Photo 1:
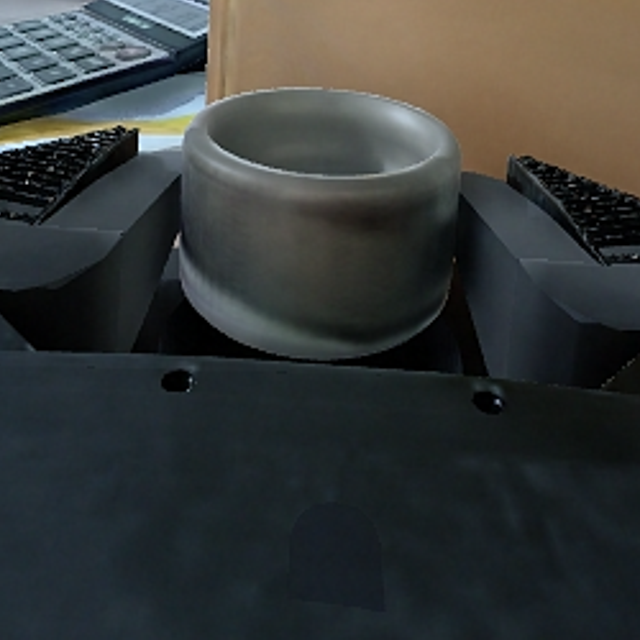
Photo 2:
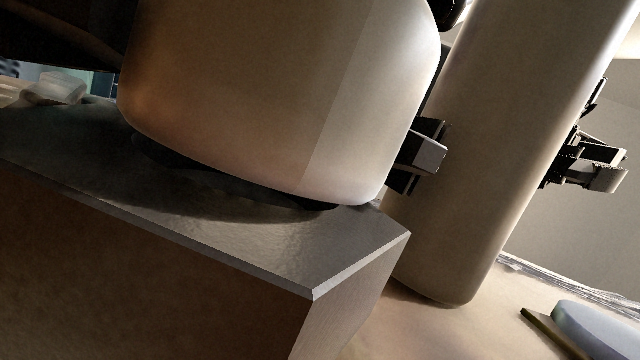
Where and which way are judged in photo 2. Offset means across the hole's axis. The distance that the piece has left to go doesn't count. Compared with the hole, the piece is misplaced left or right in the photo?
Right
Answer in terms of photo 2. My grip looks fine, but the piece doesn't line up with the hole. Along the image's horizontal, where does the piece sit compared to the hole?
To the right of it.
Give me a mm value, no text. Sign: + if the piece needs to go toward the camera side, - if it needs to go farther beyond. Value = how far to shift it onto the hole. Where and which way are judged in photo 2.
-14.6
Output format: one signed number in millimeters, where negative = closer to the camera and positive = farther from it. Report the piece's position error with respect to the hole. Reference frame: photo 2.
-14.6
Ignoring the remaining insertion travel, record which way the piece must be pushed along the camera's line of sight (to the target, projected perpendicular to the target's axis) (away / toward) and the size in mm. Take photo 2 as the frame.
Away, 14.6 mm
